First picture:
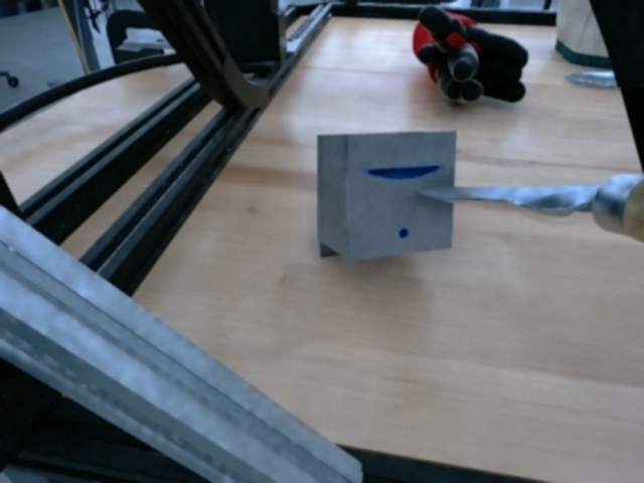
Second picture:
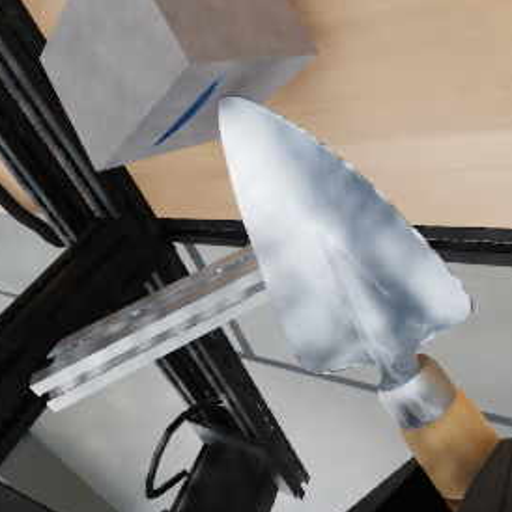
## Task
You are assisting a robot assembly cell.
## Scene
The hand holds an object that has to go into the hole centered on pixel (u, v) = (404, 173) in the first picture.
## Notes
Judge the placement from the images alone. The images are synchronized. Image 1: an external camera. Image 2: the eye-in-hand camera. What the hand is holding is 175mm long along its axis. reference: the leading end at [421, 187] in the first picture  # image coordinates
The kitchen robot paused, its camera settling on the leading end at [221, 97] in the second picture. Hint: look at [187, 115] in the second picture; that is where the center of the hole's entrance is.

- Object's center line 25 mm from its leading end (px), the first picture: [463, 194]
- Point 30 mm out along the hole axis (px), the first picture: [446, 179]
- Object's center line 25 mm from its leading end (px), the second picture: [275, 173]
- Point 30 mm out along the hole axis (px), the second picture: [243, 215]
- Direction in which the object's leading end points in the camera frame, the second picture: [-0.56, -0.80, 0.23]
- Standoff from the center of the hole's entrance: 0 mm
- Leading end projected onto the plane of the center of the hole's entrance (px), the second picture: [220, 96]
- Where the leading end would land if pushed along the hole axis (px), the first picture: [421, 187]

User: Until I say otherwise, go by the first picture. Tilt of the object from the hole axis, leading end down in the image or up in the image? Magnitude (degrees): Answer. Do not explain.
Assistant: 1 deg down

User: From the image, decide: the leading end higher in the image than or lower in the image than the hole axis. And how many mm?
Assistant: 5 mm lower

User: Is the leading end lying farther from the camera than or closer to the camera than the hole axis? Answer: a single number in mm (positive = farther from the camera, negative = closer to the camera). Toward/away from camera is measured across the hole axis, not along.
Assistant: 9

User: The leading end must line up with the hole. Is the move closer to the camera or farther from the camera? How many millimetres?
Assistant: 9 mm closer

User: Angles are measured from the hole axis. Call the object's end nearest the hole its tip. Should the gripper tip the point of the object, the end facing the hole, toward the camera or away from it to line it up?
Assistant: Away from it

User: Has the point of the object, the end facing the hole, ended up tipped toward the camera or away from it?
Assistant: Toward the camera

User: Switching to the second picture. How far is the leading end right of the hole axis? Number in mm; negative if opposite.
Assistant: 10

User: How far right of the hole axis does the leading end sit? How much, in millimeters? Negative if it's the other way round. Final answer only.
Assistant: 10

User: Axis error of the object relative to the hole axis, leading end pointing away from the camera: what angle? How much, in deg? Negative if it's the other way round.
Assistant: 4

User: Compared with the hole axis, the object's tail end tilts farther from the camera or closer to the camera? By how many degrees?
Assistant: 4 deg closer
